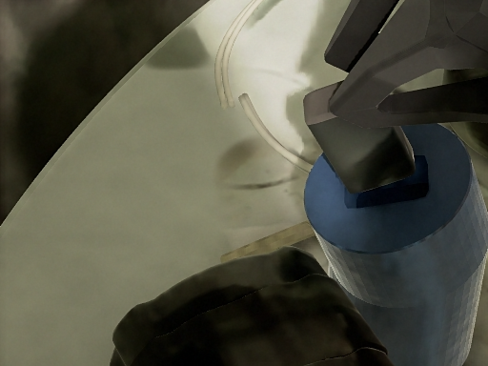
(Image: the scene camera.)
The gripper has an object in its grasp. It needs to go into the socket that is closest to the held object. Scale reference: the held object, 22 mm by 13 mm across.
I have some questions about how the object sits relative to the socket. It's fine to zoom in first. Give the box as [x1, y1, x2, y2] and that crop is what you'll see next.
[270, 70, 450, 250]
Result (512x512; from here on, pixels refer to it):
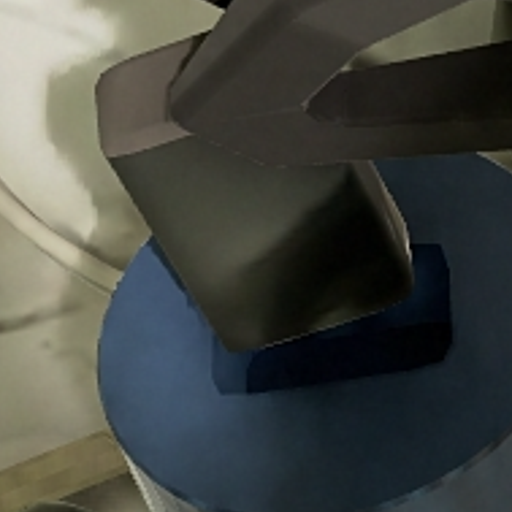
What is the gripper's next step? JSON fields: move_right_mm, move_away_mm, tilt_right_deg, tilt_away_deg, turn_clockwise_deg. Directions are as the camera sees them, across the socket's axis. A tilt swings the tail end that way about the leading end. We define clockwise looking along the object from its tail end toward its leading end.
{"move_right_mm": 0.2, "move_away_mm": -0.2, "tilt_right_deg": 6, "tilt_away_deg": -2, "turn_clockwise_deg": 6}
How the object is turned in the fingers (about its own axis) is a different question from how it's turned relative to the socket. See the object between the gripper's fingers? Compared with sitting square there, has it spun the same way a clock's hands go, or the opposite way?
It has spun the opposite way to a clock's hands, by 11°.
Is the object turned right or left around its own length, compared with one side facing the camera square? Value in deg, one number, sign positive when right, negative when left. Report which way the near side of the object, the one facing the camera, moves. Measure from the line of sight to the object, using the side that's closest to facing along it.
-17
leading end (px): (317, 290)
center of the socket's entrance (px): (330, 318)
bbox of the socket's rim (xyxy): [211, 237, 452, 400]
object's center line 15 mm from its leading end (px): (268, 206)
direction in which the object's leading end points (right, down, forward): [0.42, 0.59, 0.69]
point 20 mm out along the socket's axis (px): (284, 203)
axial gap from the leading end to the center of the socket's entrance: 5 mm
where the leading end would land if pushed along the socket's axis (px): (328, 318)
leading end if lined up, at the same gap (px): (319, 291)
